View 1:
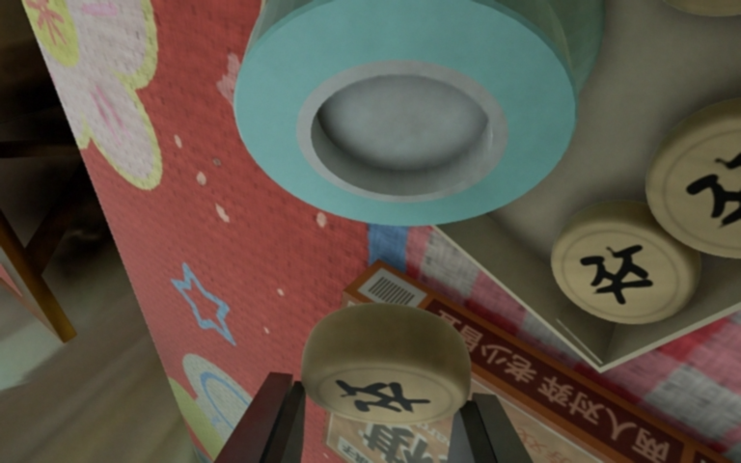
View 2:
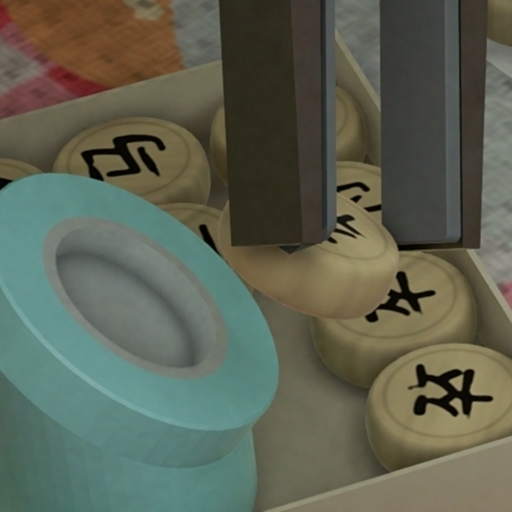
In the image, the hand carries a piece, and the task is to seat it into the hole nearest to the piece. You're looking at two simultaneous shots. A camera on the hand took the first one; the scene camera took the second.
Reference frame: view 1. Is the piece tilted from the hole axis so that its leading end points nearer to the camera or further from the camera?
Further
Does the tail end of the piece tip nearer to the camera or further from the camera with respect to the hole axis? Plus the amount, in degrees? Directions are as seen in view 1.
13° nearer
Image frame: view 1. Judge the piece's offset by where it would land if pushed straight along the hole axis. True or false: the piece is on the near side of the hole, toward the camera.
False
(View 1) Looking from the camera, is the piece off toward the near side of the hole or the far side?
Far side
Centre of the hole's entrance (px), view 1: [400, 145]
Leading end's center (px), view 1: [387, 338]
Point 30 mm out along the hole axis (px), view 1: [390, 314]
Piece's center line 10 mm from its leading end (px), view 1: [383, 393]
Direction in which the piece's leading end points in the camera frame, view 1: [0.09, -0.74, 0.67]
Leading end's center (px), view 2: [293, 276]
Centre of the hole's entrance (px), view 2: [136, 296]
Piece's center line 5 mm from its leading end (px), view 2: [306, 249]
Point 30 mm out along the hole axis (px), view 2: [236, 170]
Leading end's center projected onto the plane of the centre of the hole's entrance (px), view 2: [198, 392]
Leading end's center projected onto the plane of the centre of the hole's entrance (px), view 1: [394, 209]
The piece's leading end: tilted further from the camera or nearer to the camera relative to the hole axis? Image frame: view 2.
Nearer
